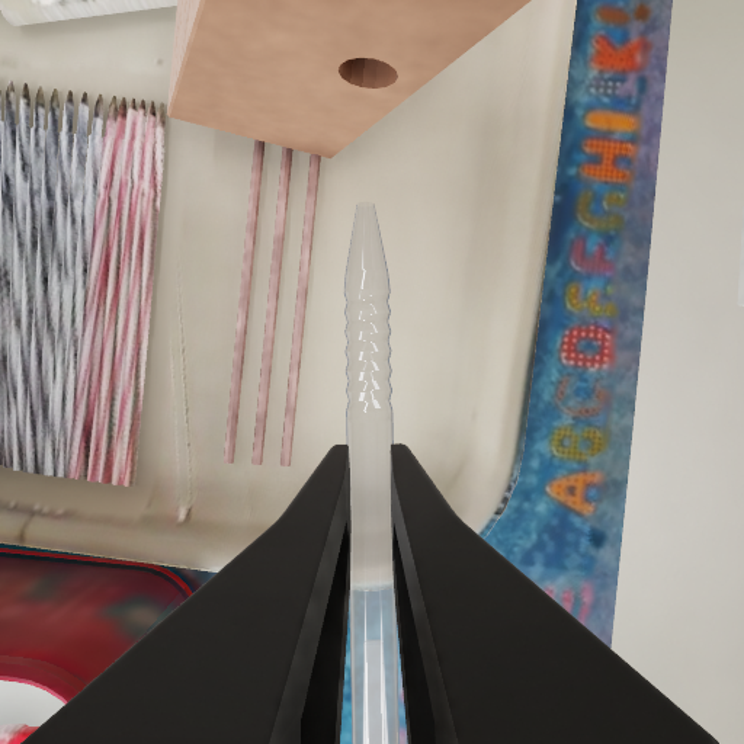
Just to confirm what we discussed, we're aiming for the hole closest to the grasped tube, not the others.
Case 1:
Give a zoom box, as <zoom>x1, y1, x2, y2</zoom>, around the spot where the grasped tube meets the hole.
<zoom>80, 0, 510, 430</zoom>
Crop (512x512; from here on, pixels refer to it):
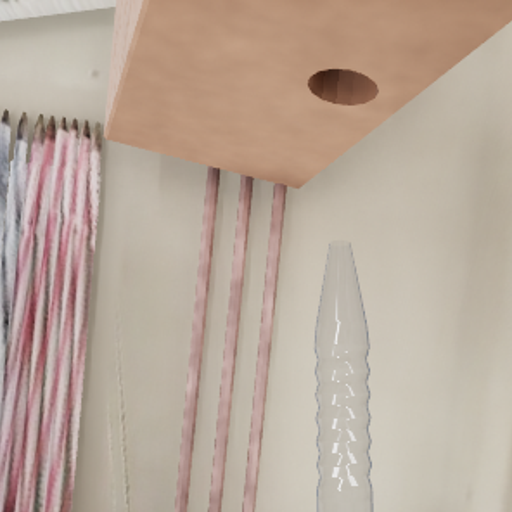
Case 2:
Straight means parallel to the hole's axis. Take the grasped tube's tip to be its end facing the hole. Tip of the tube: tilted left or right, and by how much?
Left by 6.7°
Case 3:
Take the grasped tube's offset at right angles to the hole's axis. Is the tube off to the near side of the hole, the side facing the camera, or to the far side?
far
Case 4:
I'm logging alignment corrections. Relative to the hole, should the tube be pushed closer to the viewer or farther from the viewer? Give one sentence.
It should be pushed closer to the viewer.
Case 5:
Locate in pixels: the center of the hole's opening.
(343, 88)
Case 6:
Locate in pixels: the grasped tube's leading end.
(339, 243)
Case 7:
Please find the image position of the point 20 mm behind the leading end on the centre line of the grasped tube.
(342, 359)
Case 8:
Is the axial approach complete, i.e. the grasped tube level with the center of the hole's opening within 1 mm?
No
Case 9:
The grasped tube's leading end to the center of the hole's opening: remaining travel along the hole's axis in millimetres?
24.4 mm
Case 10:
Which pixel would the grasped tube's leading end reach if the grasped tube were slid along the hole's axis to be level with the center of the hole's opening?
(353, 100)
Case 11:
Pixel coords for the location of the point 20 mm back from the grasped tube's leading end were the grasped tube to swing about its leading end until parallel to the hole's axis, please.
(328, 359)
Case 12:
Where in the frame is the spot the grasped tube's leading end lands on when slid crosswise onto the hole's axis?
(328, 235)
